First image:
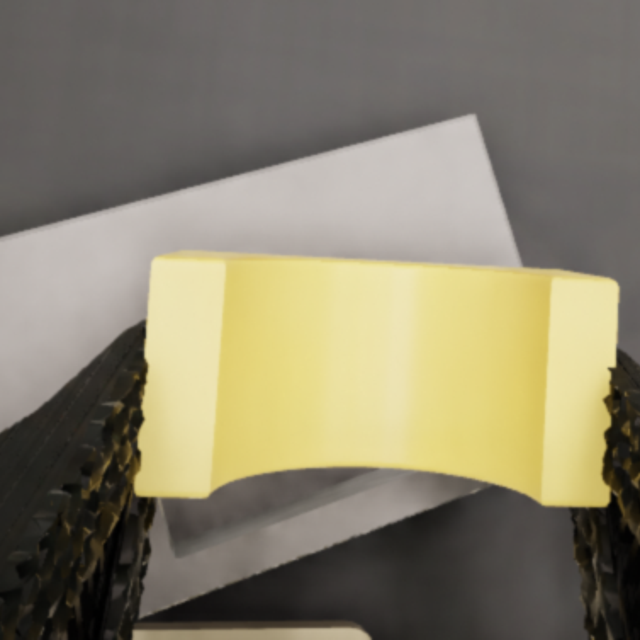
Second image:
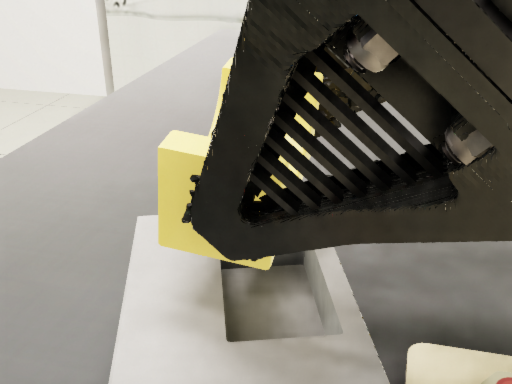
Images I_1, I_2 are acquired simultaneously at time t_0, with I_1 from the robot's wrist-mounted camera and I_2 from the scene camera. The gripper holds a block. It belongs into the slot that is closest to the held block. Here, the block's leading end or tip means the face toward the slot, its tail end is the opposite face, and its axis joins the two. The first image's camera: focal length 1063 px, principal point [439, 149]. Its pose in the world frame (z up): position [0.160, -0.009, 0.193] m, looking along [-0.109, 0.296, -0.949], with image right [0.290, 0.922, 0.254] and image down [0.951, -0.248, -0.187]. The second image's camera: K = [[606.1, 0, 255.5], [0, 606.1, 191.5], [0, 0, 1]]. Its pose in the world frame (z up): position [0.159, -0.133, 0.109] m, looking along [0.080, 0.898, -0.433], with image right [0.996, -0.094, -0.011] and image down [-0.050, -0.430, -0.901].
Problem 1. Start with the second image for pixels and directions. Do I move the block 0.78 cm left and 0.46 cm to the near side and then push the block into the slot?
No. That move goes the wrong way. Swing the block's tail end 5.4° left and 8.3° to the far side, pivoting on its leading end. Turn it 19.3° counterclockwise, as seen from its tail end. Shift the block 0.78 cm right and 0.46 cm to the near side. Then guide it straight in.

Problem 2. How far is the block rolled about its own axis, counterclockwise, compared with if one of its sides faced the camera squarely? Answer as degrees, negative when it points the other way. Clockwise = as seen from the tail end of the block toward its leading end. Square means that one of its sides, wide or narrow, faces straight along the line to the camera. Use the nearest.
-12.3
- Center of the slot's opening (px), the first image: [325, 409]
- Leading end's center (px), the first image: [369, 356]
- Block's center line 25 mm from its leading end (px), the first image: [383, 381]
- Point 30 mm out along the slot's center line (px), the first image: [358, 419]
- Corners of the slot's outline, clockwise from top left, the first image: [125, 378], [461, 275], [510, 438], [173, 560]
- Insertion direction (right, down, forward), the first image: [-0.25, 0.19, 0.95]
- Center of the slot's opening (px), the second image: [271, 272]
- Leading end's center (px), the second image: [243, 194]
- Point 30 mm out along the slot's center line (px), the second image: [271, 178]
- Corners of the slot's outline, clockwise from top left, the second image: [217, 227], [304, 222], [344, 334], [226, 342]
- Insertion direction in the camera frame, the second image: [0.01, 0.90, 0.43]
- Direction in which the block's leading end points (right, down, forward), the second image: [-0.08, 0.83, 0.56]
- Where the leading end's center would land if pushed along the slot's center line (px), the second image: [245, 264]
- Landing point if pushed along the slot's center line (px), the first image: [343, 357]
